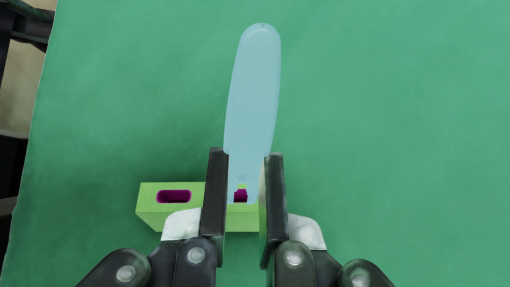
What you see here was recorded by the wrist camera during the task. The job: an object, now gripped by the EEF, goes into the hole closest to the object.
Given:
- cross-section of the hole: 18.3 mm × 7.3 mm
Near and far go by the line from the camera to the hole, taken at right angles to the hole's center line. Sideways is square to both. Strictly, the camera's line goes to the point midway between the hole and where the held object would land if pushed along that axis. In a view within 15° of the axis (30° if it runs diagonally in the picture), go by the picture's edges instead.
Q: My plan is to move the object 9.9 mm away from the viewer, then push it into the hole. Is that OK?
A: No. Tilt the object's rear end 9° to the left and 5° away from the viewer, pivoting on its leading end. Then make that move, and guide it straight in.

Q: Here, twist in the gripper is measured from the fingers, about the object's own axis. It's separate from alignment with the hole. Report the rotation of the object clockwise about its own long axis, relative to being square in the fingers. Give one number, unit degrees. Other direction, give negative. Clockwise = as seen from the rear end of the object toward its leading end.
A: -1
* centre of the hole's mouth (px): (239, 195)
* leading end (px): (240, 198)
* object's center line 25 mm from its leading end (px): (242, 179)
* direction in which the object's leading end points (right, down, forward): [-0.08, 0.47, 0.88]
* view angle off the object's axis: 20°
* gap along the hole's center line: 19.5 mm
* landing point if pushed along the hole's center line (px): (245, 212)
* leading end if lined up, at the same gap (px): (234, 181)
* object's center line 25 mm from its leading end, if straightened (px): (232, 177)
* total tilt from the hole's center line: 11°
